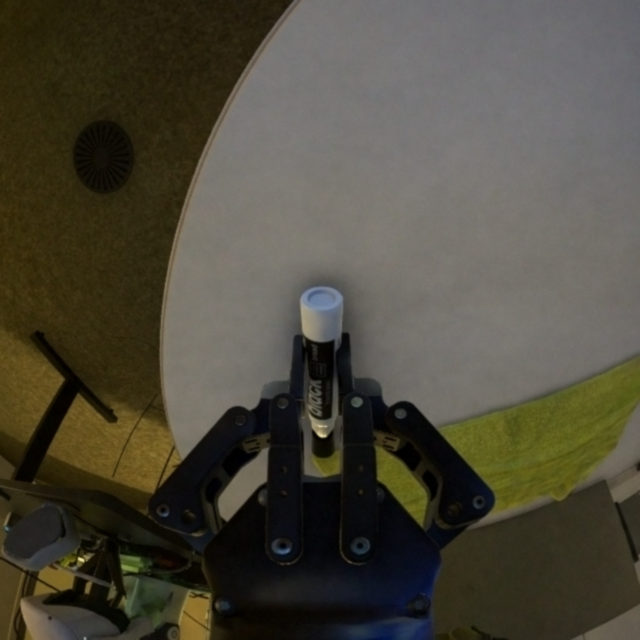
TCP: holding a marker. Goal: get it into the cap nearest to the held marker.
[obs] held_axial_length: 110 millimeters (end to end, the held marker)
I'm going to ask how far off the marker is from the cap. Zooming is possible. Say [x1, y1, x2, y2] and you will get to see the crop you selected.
[280, 370, 380, 470]
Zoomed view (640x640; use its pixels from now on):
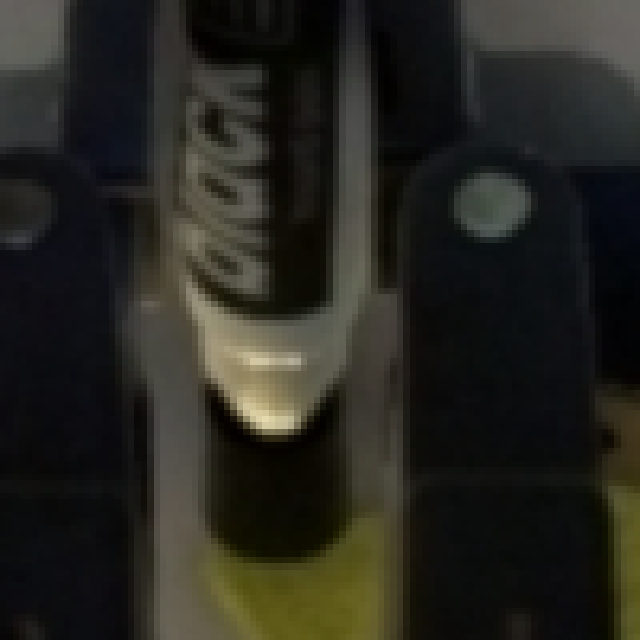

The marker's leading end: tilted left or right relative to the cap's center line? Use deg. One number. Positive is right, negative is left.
-1

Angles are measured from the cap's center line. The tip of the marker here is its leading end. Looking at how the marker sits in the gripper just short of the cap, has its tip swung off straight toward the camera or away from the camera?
Its tip has swung 2° away from the camera.

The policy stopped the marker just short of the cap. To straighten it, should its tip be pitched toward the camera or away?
Its tip should be pitched toward the camera.

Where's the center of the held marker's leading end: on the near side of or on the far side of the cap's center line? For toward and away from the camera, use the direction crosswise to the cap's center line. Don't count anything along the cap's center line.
near side

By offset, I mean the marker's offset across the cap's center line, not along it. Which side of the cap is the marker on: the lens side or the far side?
the lens side

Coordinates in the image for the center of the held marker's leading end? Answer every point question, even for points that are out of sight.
(274, 398)

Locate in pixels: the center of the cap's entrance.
(273, 395)

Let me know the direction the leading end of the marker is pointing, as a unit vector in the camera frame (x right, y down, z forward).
[0.01, 0.77, 0.64]

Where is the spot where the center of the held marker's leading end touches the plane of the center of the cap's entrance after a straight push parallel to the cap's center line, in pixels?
(276, 426)

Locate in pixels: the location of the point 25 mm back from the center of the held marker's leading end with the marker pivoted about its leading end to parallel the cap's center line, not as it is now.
(268, 257)
